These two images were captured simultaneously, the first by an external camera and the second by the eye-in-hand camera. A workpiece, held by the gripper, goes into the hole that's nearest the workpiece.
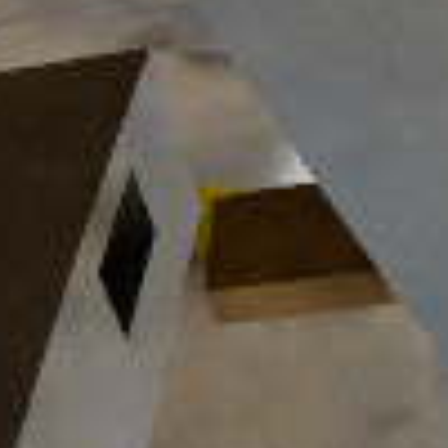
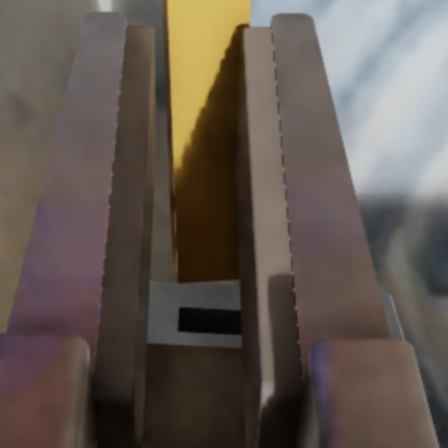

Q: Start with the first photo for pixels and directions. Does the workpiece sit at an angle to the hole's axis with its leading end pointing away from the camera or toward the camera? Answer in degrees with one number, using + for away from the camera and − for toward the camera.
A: -4
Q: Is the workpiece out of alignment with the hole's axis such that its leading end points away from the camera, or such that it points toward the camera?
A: toward
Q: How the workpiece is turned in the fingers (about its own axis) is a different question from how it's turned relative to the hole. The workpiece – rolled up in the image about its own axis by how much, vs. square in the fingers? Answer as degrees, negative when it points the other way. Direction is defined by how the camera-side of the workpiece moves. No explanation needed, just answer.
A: -11
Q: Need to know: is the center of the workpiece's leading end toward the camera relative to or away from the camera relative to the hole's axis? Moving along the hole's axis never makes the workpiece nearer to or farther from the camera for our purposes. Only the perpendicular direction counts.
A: away
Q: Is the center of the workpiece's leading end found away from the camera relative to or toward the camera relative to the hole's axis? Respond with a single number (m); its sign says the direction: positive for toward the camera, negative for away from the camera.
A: -0.004
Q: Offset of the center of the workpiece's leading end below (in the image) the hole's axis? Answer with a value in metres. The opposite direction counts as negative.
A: 0.001
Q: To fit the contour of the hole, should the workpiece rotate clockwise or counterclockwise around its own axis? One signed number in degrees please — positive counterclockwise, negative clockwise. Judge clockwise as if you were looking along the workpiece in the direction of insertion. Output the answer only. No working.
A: -12
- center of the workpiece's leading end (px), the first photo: [212, 261]
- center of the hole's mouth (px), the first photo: [128, 251]
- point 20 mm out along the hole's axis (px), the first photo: [440, 213]
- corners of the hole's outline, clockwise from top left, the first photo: [131, 166], [156, 232], [126, 341], [97, 274]
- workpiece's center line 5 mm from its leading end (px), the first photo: [287, 250]
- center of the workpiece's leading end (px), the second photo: [206, 275]
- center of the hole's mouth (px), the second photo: [222, 321]
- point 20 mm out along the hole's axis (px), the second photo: [234, 171]
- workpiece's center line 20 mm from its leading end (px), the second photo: [206, 120]
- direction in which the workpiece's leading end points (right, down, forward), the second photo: [0.02, 0.89, 0.45]
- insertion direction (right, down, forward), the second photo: [-0.05, 0.88, 0.48]
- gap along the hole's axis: 0.004 m
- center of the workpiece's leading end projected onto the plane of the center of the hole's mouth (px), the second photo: [204, 306]
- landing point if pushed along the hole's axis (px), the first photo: [149, 268]
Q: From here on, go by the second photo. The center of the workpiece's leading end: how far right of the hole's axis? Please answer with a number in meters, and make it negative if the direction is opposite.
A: -0.002
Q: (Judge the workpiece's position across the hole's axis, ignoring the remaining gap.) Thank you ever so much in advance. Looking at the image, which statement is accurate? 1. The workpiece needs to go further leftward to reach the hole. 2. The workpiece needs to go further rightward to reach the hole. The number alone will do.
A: 2
